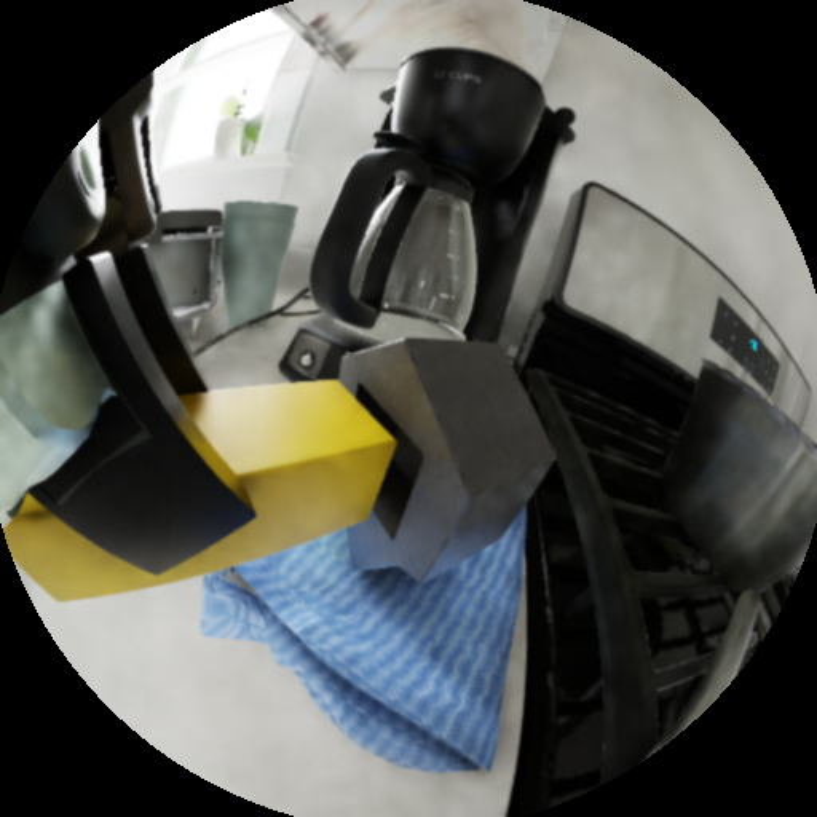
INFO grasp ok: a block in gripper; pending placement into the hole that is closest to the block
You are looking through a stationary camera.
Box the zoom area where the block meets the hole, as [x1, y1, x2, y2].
[250, 300, 570, 620]
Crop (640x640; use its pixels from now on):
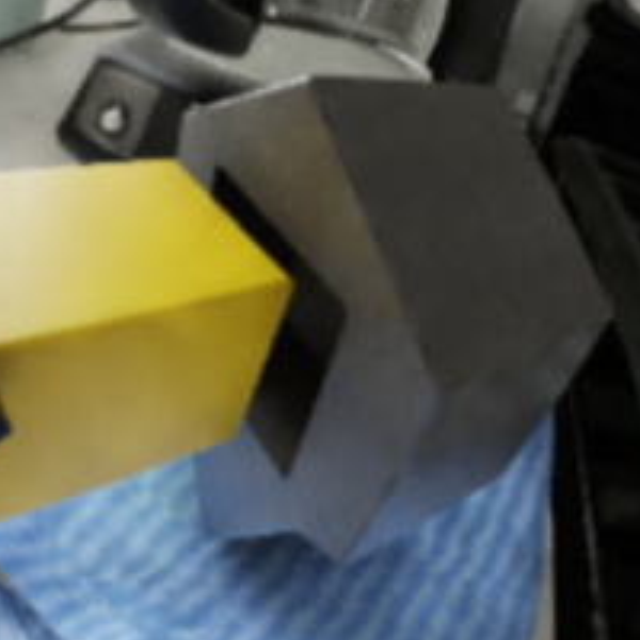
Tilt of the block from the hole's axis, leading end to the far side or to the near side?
far side
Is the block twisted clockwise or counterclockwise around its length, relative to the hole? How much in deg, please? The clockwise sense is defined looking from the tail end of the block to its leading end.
clockwise, 2.2°
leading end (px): [204, 298]
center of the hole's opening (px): [249, 324]
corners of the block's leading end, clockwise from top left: [175, 155], [300, 281], [239, 438], [142, 308]
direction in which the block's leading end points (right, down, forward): [0.72, -0.11, 0.69]
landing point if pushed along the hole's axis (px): [245, 290]
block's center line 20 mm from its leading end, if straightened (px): [50, 326]
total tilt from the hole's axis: 9.0°
